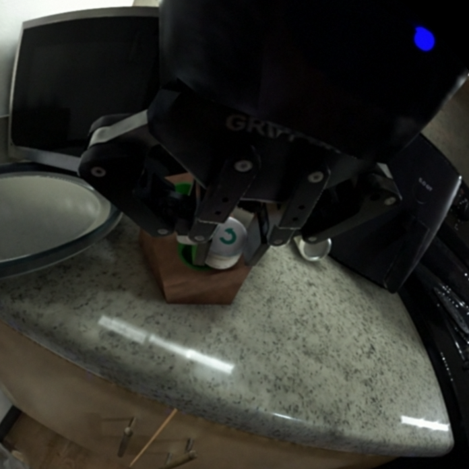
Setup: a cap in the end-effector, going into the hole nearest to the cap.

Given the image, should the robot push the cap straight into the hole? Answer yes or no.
No. Tilt the cap's back end 4 degrees to the left and 5 degrees further from the camera, pivoting on its leading end. Shift the cap 12.2 mm to the left and 1.6 mm further from the camera. Then guide it straight in.
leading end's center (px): (219, 248)
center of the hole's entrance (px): (202, 248)
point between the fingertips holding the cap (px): (223, 252)
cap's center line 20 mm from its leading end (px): (224, 237)
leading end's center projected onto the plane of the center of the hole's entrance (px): (218, 253)
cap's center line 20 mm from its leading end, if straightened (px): (222, 234)
